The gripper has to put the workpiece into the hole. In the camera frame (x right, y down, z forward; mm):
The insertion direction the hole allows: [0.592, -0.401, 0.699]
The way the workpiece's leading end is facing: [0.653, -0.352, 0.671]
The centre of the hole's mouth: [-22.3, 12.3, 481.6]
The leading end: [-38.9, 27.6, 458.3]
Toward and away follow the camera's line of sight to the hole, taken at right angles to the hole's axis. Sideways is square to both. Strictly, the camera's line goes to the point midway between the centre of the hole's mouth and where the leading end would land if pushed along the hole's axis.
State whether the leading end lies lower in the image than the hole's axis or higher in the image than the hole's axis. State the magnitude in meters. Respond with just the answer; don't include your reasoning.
lower, 0.003 m
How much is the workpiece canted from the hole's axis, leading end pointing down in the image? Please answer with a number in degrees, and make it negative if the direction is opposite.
4
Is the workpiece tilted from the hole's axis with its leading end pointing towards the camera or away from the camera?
towards
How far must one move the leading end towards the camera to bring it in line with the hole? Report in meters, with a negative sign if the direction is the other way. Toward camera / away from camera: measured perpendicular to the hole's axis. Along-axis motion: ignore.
-0.001
